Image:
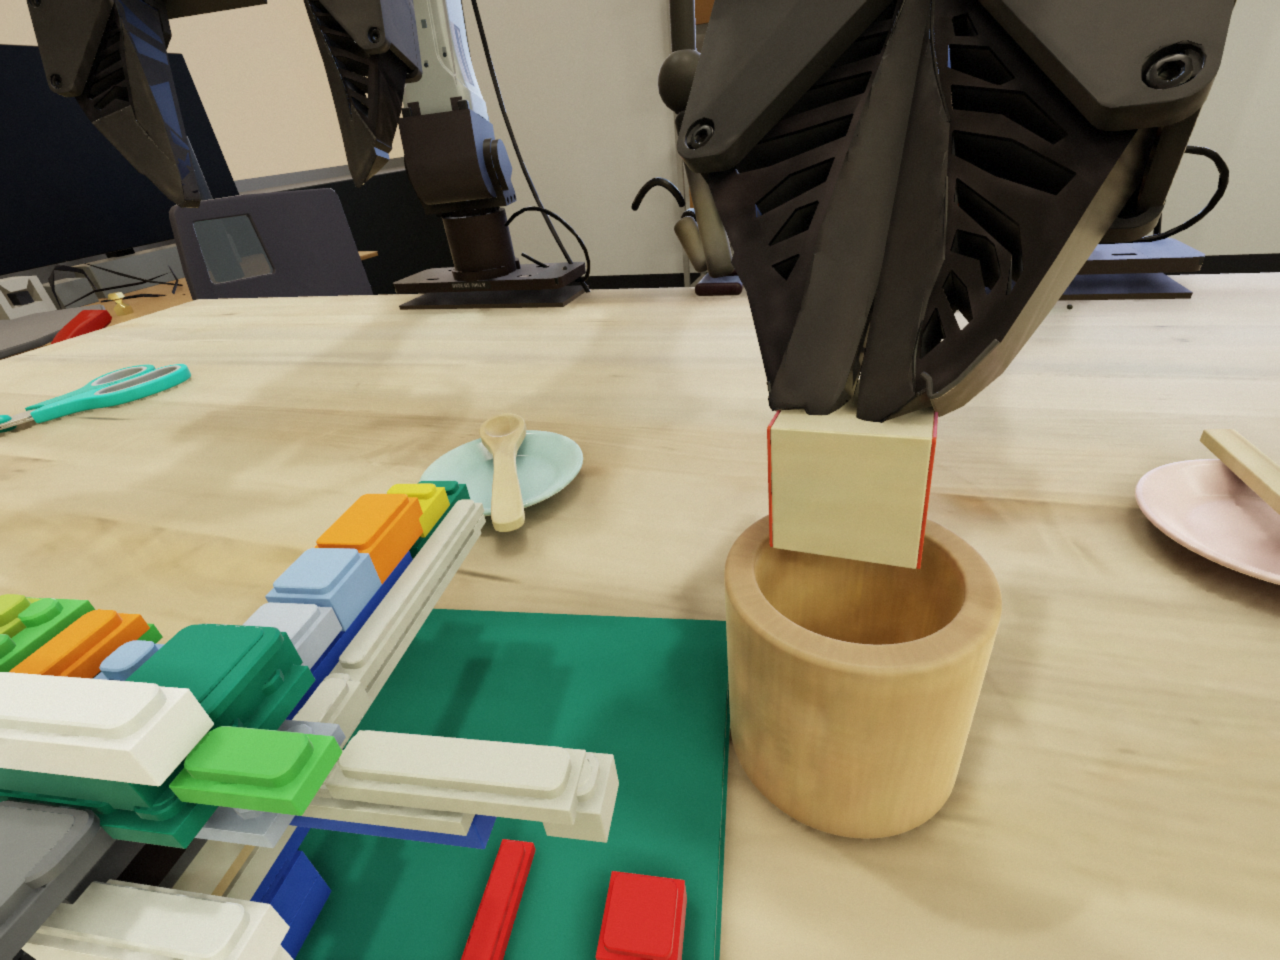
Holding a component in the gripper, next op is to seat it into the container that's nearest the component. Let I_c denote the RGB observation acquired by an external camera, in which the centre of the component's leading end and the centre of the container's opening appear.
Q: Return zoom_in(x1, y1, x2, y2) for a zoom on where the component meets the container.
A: zoom_in(560, 300, 1000, 740)
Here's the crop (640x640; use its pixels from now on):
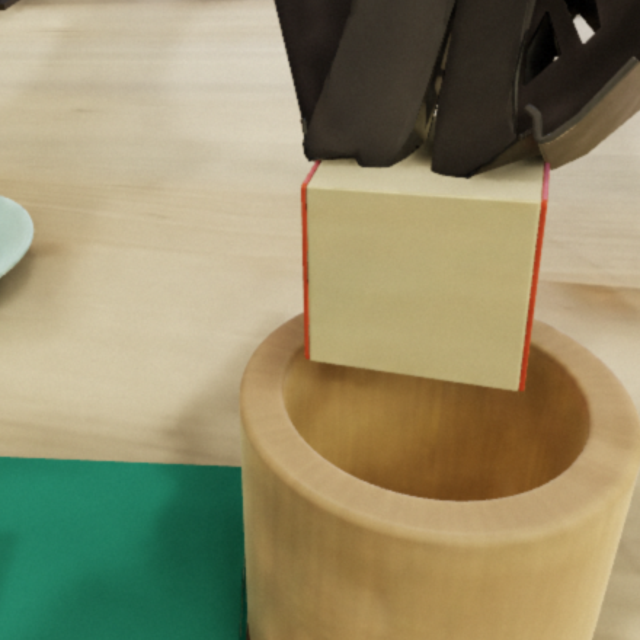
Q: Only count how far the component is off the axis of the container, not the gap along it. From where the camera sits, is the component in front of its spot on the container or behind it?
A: behind
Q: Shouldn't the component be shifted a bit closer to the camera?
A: Yes
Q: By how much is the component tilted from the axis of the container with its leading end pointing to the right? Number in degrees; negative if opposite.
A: 2
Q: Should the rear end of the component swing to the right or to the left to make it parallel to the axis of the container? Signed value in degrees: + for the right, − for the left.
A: 2
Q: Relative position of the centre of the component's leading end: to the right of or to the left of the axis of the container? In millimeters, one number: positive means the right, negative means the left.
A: -1.9
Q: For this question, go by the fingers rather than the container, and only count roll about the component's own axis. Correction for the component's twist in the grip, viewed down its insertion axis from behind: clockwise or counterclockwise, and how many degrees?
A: Clockwise 10°
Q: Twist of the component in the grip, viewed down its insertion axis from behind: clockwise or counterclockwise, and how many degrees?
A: Counterclockwise 10°
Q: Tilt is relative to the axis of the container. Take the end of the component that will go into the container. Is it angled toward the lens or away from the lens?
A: Toward the lens
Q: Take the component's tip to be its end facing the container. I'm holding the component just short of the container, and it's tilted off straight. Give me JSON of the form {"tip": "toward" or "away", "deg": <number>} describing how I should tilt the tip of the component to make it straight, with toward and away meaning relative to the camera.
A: {"tip": "away", "deg": 2}
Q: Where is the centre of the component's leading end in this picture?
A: [422, 322]
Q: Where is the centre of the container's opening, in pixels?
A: [428, 391]
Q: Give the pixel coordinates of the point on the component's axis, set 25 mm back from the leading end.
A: [430, 175]
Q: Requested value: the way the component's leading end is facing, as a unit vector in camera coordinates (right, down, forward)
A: [0.12, 0.87, 0.47]
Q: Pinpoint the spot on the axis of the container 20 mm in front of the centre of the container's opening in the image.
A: [439, 282]
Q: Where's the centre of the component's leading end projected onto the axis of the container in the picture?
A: [433, 348]
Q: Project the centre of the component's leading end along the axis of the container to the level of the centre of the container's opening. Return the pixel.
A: [418, 364]
